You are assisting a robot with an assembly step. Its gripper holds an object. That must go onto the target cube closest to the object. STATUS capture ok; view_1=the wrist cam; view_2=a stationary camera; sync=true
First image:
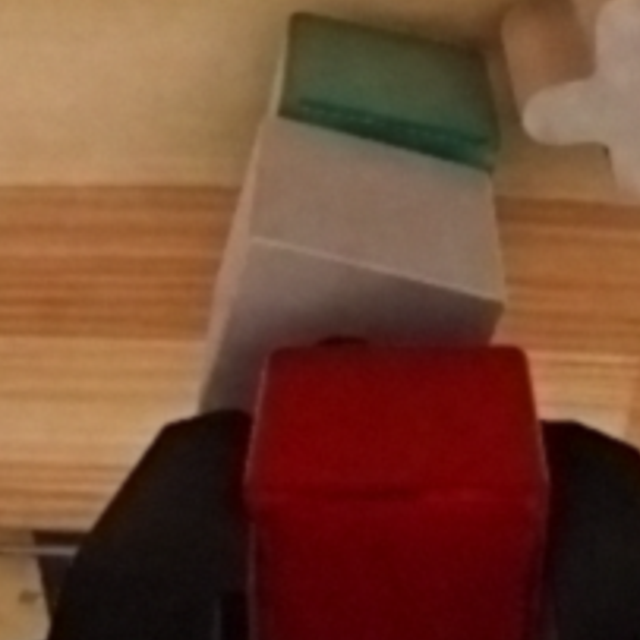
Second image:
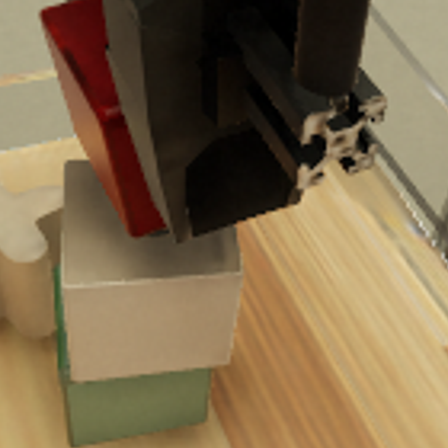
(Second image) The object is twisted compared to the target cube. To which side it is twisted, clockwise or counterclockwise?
Counterclockwise
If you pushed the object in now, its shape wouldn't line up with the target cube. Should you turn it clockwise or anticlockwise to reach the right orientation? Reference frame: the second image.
Turn it clockwise.
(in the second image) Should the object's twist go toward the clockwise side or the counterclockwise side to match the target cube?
clockwise
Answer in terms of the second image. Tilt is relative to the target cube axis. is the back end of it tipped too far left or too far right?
left
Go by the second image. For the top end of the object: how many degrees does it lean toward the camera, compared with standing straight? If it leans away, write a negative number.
+4°
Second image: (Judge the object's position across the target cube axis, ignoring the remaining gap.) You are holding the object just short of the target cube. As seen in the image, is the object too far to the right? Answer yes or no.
Yes
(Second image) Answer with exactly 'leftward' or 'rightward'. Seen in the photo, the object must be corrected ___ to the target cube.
leftward
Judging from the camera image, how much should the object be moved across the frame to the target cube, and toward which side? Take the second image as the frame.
5.4 mm toward the left
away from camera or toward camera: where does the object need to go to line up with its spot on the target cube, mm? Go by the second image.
toward camera, 8.7 mm
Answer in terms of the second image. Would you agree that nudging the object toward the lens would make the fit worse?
No
